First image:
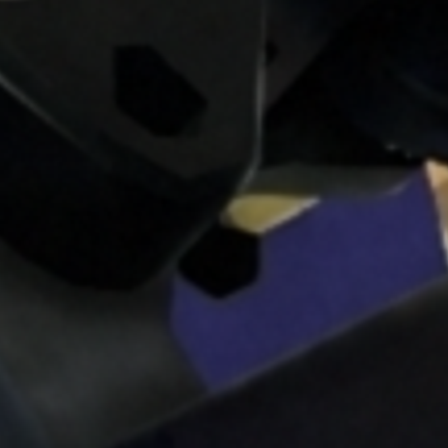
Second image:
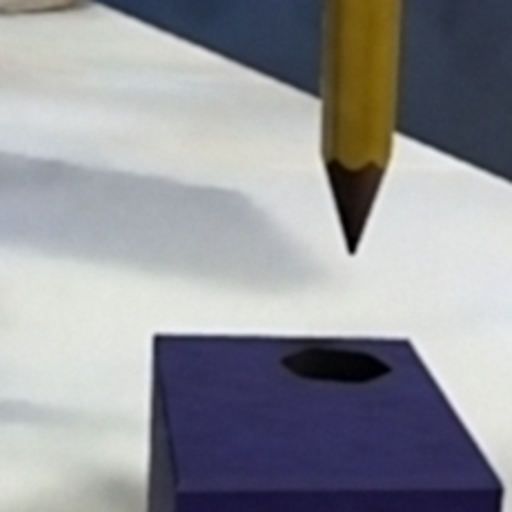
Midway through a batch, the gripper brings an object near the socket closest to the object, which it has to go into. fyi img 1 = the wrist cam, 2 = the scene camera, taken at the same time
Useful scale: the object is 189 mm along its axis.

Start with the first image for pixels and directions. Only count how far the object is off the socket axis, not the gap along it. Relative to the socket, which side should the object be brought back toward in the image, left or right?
Right
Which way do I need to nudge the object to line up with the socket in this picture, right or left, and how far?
Right, 4.0 mm
